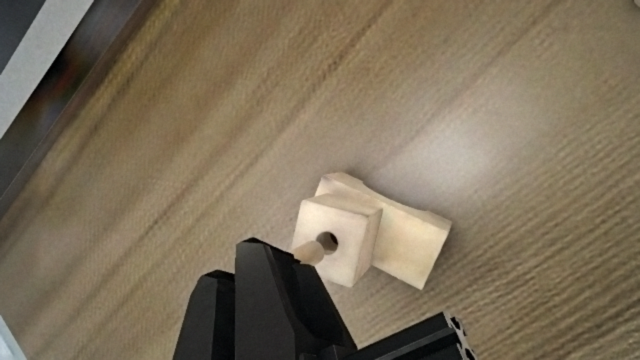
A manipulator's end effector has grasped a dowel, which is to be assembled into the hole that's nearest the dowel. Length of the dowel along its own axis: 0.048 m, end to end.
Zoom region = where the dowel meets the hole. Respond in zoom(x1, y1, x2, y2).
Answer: zoom(280, 180, 380, 280)
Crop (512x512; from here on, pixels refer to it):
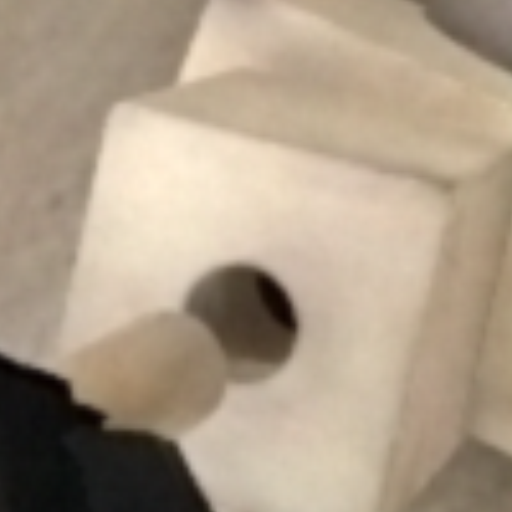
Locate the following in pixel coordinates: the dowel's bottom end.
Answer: (172, 368)
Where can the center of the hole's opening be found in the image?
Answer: (238, 325)
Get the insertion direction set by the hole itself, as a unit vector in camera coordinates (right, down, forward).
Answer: [0.35, -0.07, 0.93]
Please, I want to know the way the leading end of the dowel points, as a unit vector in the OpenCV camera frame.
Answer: [0.36, -0.07, 0.93]
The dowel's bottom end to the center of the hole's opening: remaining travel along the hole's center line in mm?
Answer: 8.4 mm
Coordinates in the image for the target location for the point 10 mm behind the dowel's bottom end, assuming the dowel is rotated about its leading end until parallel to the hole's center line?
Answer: (121, 400)
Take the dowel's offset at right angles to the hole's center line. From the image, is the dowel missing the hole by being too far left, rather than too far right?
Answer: Yes
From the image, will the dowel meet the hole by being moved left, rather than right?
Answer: No
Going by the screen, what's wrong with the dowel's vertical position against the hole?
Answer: It's low
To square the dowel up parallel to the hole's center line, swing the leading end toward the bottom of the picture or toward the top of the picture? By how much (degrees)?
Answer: 0 degrees
